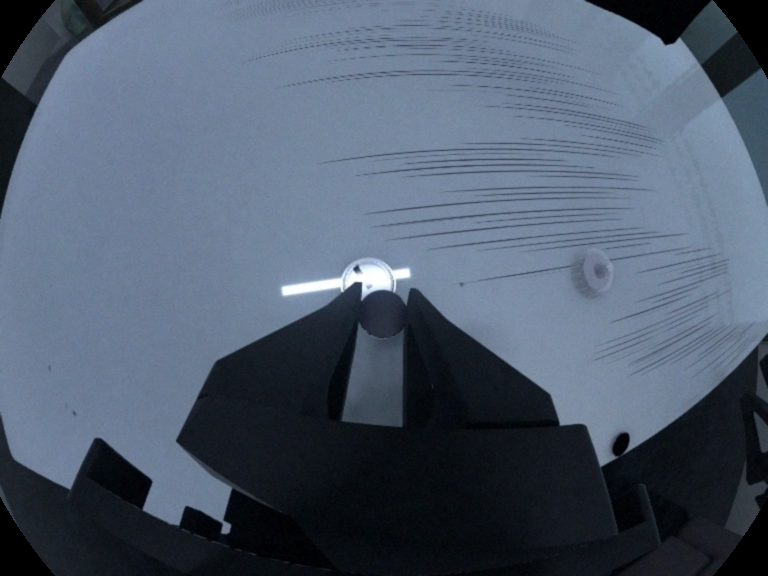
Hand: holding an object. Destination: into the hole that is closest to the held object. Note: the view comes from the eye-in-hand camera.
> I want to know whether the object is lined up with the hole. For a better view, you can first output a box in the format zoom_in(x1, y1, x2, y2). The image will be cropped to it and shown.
zoom_in(270, 240, 470, 440)
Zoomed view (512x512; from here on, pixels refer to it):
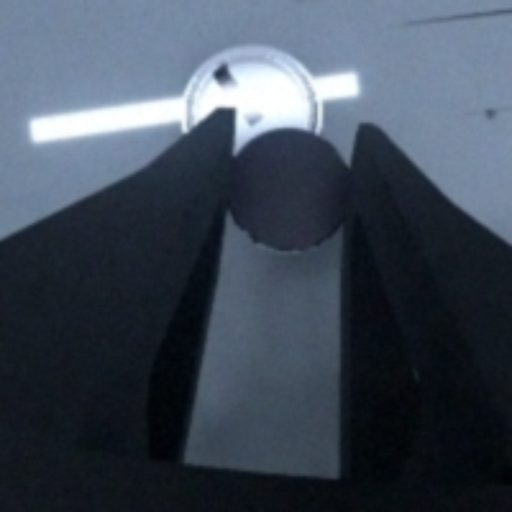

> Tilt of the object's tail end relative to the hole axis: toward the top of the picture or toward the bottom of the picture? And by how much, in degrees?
Can't tell exactly from this view: somewhere between 21° up and 17° down. I'd look again from closer, or from another side.

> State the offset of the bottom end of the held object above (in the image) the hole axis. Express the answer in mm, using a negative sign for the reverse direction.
-17.5

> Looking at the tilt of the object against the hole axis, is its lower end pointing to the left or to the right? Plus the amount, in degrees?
Can't tell exactly from this view: somewhere between 33° left and 5° right. I'd look again from closer, or from another side.

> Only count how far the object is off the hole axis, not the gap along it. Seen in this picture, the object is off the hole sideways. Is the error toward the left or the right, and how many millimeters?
Toward the right, 6.6 mm

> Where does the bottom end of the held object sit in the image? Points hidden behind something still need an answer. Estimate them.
(288, 191)

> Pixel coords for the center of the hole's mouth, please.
(251, 109)

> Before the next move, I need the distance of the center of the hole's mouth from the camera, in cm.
15.5 cm

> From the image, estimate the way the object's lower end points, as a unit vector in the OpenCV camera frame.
[-0.06, 0.29, 0.96]

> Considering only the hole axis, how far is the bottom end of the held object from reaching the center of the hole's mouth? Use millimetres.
Unclear when looking along the axis: about 19 to 36 mm. A side view would settle it.

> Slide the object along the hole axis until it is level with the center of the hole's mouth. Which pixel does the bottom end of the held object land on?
(283, 197)
